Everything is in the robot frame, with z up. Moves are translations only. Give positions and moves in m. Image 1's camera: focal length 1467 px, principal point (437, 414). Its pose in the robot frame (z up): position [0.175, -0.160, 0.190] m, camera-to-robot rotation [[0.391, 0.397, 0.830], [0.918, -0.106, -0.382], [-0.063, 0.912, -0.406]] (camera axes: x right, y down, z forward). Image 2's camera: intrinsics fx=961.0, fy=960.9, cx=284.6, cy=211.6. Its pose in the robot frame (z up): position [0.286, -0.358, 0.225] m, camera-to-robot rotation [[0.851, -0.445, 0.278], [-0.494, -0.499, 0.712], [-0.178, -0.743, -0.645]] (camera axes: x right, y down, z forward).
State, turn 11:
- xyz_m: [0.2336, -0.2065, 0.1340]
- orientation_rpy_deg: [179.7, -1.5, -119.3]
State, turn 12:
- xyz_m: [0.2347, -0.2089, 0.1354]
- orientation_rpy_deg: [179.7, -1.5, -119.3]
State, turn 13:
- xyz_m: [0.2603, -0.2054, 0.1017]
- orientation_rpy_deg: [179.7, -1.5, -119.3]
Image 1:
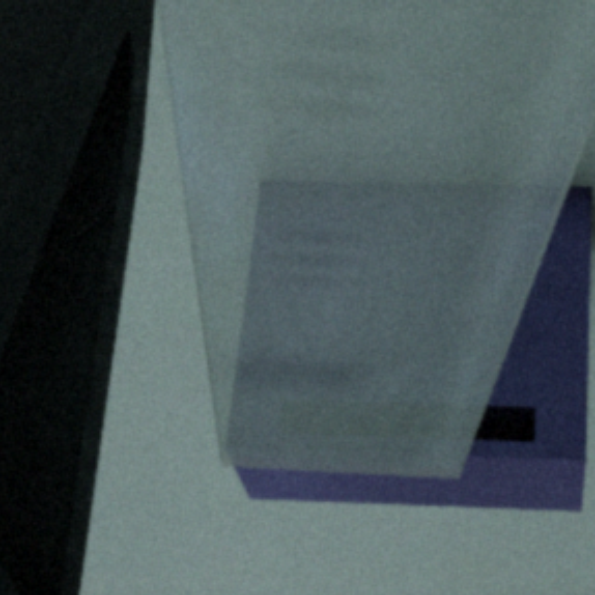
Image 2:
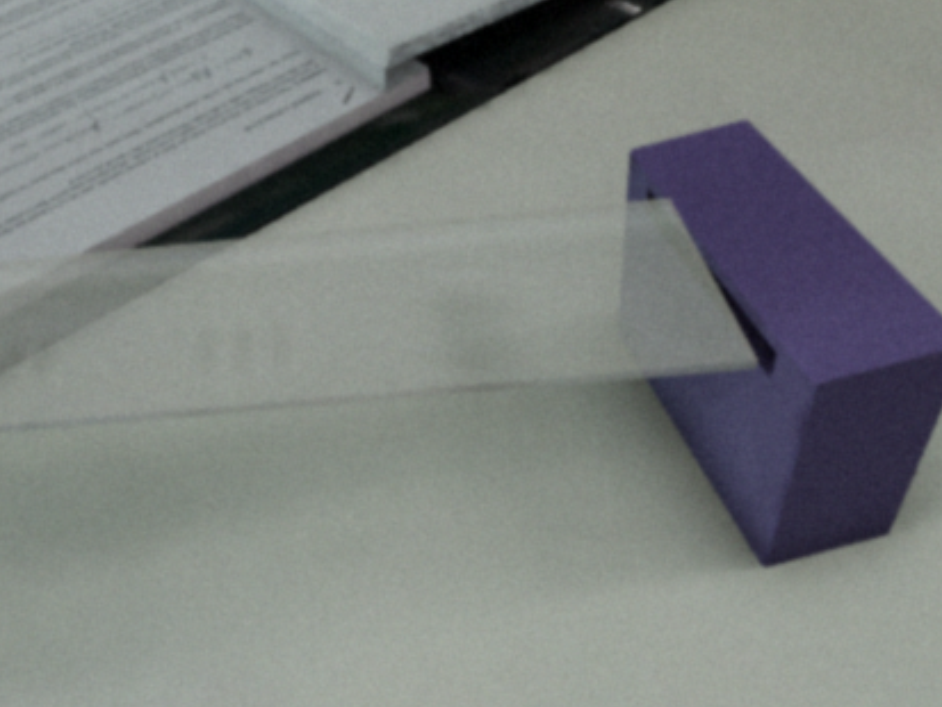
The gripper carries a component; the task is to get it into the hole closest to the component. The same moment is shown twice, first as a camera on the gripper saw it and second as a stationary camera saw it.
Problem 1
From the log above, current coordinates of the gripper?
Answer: [0.2603, -0.2054, 0.1017]
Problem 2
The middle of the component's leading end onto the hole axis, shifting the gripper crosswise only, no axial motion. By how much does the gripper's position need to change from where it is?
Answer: [0.0036, 0.0100, -0.0125]
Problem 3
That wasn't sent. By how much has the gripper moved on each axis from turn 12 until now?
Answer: [0.0256, 0.0035, -0.0337]
